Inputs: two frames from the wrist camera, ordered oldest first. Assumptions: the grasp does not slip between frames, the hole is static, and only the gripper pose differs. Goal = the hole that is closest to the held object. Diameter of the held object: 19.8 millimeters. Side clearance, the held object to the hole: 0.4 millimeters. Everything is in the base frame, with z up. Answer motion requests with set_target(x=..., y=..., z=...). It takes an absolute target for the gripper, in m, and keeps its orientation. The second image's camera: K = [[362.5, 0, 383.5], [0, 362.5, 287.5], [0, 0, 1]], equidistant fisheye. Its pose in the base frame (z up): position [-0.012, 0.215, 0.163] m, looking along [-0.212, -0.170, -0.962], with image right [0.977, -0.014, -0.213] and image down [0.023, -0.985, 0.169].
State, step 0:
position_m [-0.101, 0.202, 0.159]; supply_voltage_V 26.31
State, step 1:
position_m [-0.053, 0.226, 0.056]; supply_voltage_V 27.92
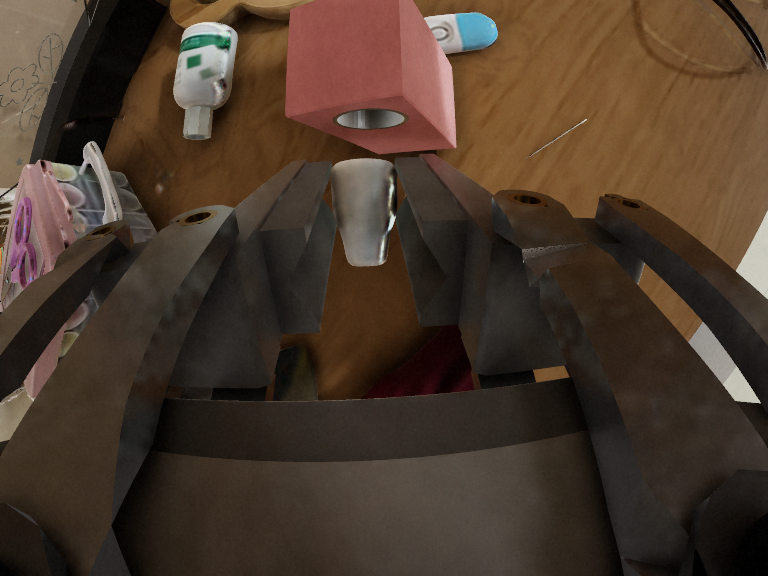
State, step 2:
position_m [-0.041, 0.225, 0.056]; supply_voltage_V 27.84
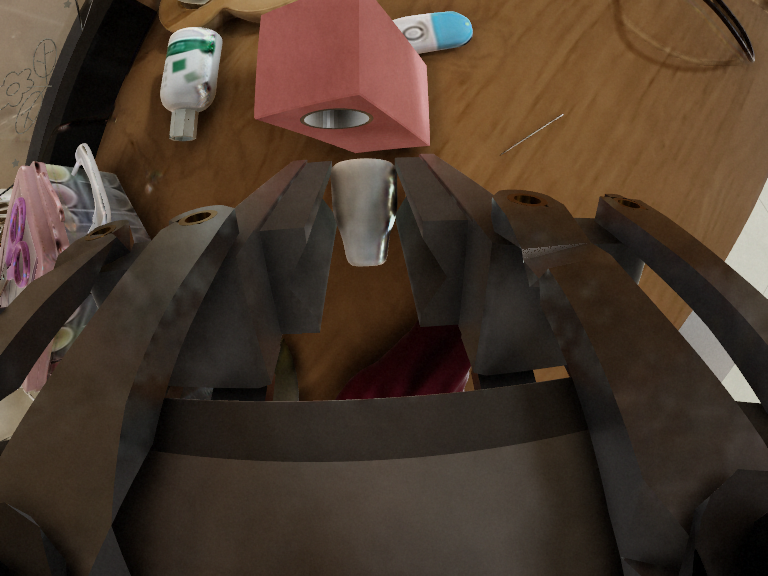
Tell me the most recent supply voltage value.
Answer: 27.84 V

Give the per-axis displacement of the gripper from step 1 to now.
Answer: [0.012, -0.001, 0.000]
